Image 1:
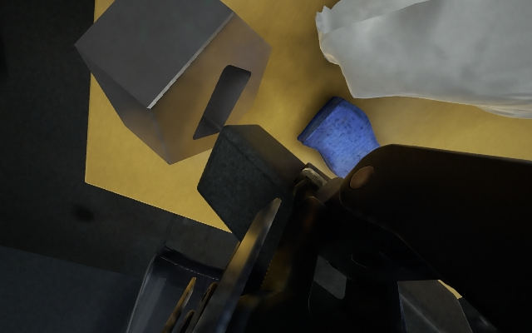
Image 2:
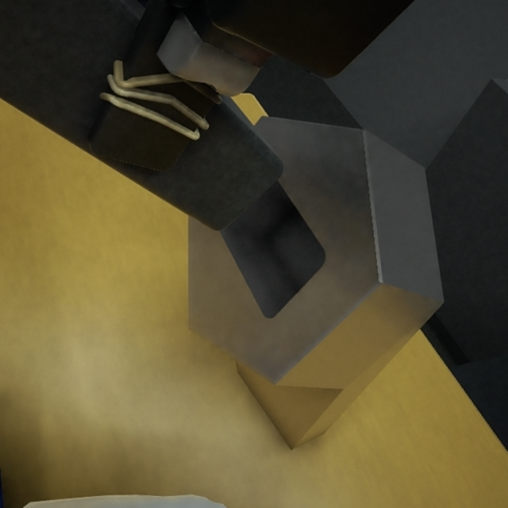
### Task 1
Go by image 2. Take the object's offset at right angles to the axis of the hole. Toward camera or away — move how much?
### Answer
10.4 mm toward the camera.

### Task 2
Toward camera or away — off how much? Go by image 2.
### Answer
10.4 mm away from the camera.

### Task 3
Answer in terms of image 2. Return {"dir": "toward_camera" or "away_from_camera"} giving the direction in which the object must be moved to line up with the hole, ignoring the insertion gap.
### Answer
{"dir": "toward_camera"}

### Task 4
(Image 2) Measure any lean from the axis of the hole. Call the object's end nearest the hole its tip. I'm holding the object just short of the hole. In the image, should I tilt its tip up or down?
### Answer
Up

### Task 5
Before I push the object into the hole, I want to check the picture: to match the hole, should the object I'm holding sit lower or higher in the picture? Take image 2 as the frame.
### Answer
lower

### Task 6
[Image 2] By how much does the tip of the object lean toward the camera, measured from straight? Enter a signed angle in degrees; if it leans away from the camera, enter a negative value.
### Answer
-10.2°

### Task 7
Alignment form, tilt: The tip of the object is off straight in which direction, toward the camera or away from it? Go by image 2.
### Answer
The tip is off straight by 10.2° away from the camera.

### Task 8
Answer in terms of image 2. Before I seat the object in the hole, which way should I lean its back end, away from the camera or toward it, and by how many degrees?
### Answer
Away from the camera, by 10.2 degrees.

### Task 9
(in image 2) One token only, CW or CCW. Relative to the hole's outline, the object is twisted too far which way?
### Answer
CCW

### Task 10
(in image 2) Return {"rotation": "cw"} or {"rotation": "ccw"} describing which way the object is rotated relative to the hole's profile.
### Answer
{"rotation": "ccw"}
